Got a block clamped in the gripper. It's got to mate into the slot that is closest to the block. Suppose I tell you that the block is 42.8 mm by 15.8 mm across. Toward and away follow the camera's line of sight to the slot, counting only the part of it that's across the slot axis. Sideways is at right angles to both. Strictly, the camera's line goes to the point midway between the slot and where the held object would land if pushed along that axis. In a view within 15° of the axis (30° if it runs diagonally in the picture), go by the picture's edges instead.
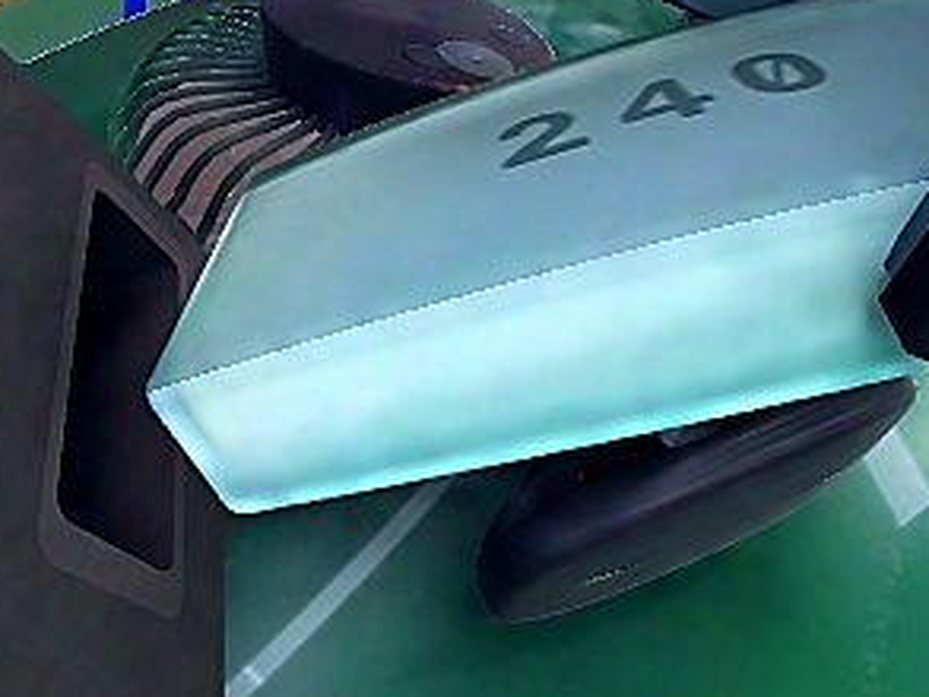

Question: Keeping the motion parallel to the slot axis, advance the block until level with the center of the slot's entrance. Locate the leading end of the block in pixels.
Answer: (132, 364)
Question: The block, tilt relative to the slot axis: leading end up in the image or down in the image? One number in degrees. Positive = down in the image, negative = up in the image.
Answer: -3
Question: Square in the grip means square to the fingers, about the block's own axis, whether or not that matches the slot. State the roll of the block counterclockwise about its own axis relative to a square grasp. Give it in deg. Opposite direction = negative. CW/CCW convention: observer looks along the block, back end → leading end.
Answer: -11
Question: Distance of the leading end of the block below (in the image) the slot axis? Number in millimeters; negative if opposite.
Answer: 0.3
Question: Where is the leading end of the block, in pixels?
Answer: (240, 318)
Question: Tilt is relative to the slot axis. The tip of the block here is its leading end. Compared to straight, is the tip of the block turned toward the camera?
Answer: No
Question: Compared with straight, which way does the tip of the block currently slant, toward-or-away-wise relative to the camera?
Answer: Away from the camera
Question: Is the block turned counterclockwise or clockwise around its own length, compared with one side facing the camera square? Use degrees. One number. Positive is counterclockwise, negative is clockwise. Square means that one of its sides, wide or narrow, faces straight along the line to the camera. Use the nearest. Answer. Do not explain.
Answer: 27
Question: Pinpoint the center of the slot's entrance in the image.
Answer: (130, 362)
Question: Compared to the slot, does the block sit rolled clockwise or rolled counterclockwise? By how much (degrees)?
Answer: 19 degrees clockwise
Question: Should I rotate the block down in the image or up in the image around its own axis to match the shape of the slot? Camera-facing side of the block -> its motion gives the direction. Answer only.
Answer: down
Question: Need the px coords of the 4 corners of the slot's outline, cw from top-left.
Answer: (95, 184), (179, 266), (172, 577), (55, 514)
